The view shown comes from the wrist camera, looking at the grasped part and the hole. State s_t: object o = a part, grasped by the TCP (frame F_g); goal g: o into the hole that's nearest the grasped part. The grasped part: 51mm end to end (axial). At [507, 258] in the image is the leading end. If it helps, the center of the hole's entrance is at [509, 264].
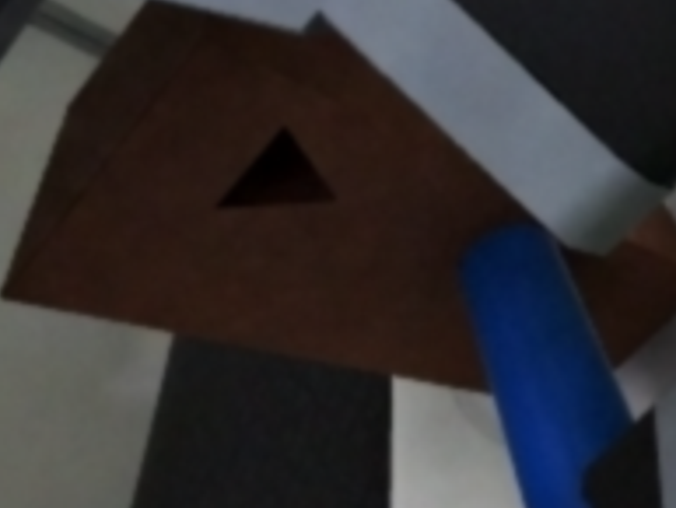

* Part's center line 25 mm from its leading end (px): [568, 424]
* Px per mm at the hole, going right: 6.7
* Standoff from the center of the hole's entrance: 1.8 mm
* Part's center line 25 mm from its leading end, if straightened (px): [571, 424]
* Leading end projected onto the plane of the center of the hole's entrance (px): [504, 248]
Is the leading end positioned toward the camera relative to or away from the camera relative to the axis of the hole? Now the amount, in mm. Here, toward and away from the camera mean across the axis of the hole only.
Toward, 3.9 mm
